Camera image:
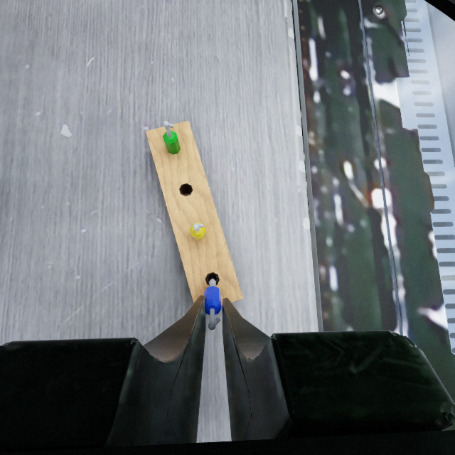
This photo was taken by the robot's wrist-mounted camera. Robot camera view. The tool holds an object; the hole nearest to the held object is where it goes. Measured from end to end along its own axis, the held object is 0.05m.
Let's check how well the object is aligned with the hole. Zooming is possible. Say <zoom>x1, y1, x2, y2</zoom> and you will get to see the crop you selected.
<zoom>150, 230, 250, 330</zoom>
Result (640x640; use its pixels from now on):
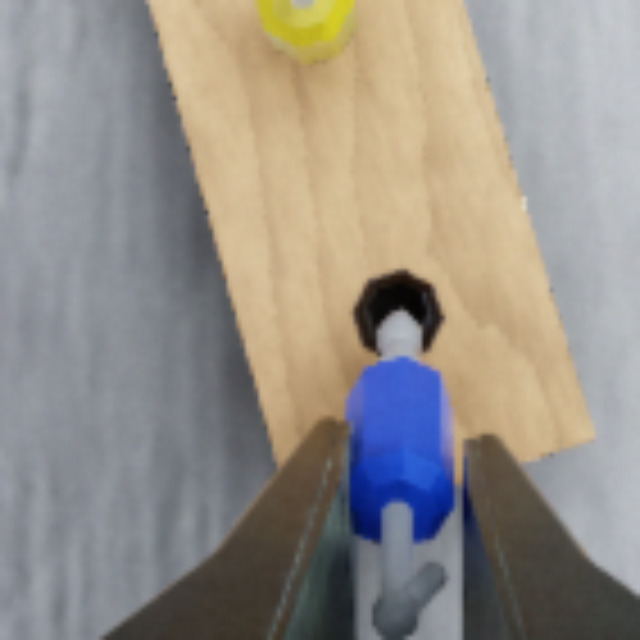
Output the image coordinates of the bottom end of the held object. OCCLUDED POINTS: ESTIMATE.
(400, 316)
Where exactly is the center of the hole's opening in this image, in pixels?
(398, 316)
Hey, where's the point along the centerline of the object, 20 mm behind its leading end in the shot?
(398, 418)
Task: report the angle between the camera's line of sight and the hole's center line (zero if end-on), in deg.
2°
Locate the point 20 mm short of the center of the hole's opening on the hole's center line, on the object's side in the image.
(398, 325)
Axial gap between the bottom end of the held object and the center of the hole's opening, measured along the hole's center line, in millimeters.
Hard to tell from nearly end-on: probably 0 to 16 mm. A side view would help.
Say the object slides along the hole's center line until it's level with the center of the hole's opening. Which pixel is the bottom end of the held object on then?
(400, 315)
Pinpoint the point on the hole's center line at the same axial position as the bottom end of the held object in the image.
(398, 316)
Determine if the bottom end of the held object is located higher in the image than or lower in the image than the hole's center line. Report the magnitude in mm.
0.0 mm
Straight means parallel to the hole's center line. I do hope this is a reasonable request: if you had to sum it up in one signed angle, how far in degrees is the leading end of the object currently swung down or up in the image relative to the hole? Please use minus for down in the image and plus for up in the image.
+25°
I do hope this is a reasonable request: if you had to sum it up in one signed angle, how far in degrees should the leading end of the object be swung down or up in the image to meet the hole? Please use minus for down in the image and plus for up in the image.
-25°
